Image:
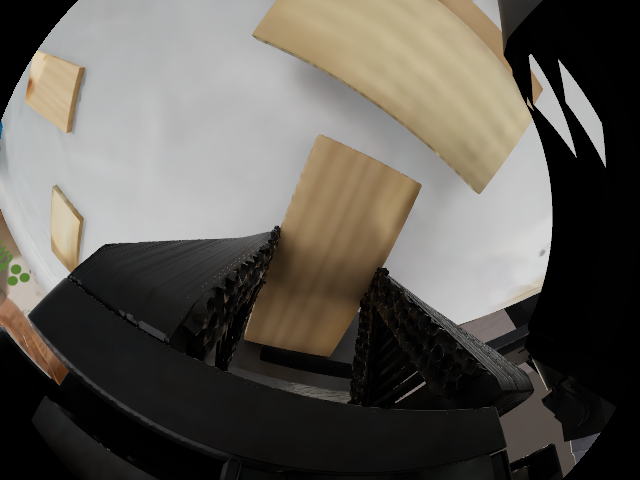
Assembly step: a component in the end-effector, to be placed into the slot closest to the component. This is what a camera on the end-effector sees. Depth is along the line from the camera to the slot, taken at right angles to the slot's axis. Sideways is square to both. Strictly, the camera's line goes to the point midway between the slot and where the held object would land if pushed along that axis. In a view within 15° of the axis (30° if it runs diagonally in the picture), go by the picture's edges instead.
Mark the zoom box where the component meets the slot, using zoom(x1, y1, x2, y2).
zoom(150, 70, 500, 420)
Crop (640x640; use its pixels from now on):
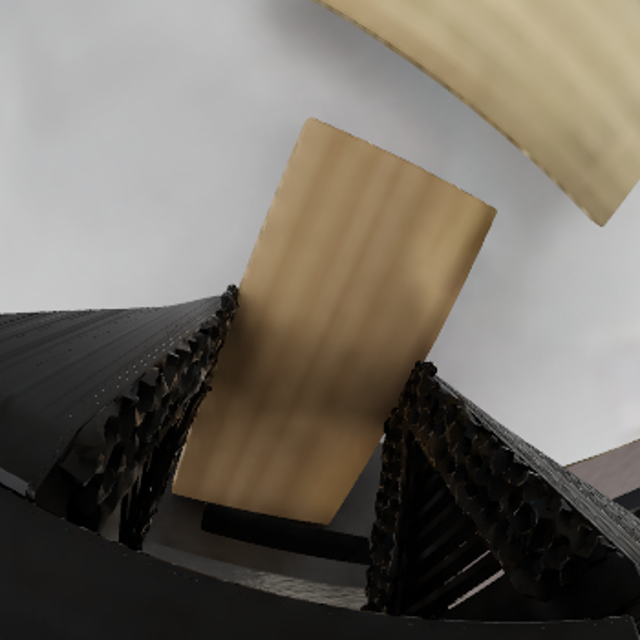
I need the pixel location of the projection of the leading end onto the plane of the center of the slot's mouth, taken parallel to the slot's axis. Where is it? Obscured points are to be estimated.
(251, 508)
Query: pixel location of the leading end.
(252, 505)
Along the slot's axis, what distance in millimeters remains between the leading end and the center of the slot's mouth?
2 mm
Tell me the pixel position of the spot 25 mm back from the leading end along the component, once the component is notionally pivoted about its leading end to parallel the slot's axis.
(282, 457)
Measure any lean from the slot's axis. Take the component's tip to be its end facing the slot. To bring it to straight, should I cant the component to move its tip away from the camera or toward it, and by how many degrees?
Tip away from the camera, 12°
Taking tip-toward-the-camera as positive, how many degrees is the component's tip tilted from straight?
12 degrees
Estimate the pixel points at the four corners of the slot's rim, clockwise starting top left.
(206, 500), (368, 537), (370, 565), (199, 530)
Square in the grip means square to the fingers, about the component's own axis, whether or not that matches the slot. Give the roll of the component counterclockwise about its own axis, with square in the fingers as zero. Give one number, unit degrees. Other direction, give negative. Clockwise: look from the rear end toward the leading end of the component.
9
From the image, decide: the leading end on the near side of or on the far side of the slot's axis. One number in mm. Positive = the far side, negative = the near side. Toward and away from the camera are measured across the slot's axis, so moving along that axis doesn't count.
1
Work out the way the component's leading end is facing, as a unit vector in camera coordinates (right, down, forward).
[-0.38, 0.88, 0.28]
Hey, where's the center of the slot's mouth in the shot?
(290, 536)
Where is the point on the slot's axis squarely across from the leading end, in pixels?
(292, 534)
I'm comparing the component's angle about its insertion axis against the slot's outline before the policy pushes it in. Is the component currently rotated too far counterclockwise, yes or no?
Yes.
